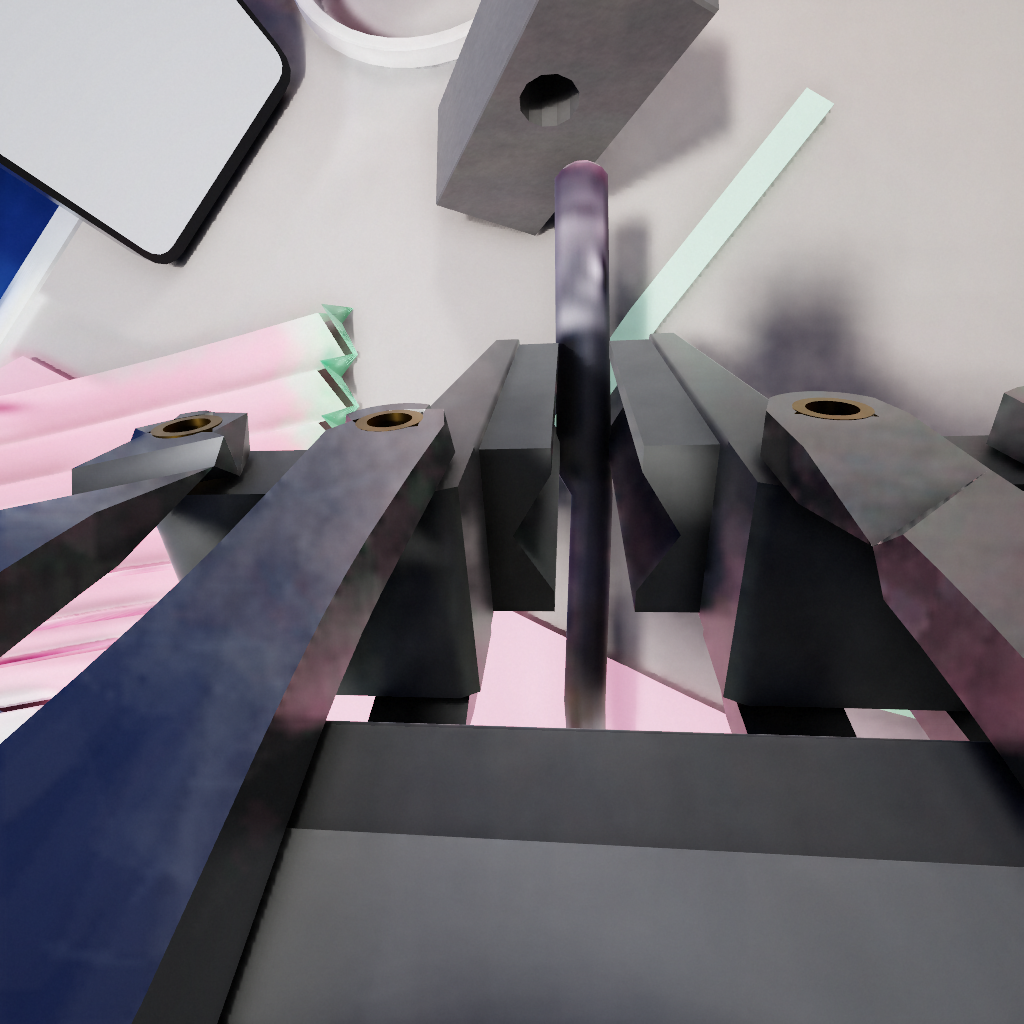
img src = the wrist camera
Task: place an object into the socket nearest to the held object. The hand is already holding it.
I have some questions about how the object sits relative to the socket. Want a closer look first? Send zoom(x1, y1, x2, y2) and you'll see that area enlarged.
zoom(420, 0, 790, 370)
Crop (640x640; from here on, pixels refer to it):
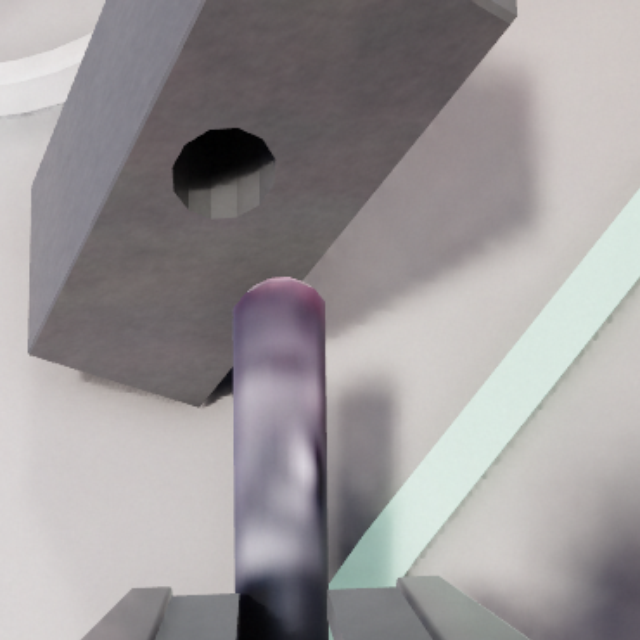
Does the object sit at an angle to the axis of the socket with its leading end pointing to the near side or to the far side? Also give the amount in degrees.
near side, 6°
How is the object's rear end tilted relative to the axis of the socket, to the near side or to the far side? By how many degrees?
far side, 6°
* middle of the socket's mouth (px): x=223, y=175
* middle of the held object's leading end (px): x=279, y=297
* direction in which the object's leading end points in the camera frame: [0.00, -1.00, 0.04]
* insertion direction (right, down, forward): [0.00, -0.99, 0.15]
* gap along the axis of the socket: 17.6 mm
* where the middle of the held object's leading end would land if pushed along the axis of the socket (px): x=276, y=167
